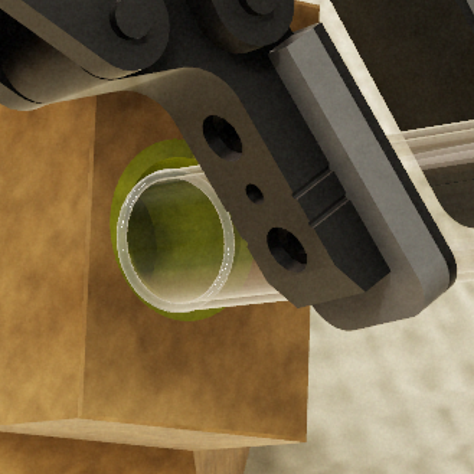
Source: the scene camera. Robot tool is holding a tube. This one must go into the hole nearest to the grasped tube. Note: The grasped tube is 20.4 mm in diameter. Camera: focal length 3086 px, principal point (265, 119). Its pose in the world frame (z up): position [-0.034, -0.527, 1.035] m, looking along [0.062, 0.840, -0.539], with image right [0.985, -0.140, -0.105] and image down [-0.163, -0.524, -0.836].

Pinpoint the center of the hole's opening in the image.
(183, 229)

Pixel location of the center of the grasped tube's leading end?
(173, 240)

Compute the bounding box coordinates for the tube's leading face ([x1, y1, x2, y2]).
[114, 169, 230, 313]

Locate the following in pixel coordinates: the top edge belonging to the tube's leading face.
(162, 169)

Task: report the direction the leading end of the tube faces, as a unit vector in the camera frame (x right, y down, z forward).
[-0.62, 0.11, 0.78]

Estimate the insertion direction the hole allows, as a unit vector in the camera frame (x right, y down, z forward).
[-0.63, 0.13, 0.77]

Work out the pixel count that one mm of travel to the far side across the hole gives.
5.4

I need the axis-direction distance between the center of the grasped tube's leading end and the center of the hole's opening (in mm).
8

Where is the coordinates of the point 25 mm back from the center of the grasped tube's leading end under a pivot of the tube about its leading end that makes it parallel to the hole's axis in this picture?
(285, 223)

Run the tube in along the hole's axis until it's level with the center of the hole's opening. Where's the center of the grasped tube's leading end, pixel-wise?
(138, 246)

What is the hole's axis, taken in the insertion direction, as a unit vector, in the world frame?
[-0.59, 0.67, -0.45]

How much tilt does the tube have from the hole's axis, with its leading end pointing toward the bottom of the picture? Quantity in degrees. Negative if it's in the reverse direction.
-0.8

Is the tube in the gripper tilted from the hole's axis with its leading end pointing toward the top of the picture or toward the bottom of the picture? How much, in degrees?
0.8 deg up

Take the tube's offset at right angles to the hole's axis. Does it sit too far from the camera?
No.

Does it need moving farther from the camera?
Yes.

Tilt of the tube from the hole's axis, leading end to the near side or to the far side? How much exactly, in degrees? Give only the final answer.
0.8 deg to the far side

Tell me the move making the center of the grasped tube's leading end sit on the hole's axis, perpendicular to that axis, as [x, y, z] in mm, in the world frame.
[6.9, 4.9, -1.8]

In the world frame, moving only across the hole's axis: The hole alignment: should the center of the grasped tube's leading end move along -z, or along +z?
-z

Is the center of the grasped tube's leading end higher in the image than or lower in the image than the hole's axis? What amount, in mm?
1 mm lower

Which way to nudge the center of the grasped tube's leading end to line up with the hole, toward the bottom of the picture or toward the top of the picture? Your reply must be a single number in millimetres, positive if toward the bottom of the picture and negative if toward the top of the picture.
-1
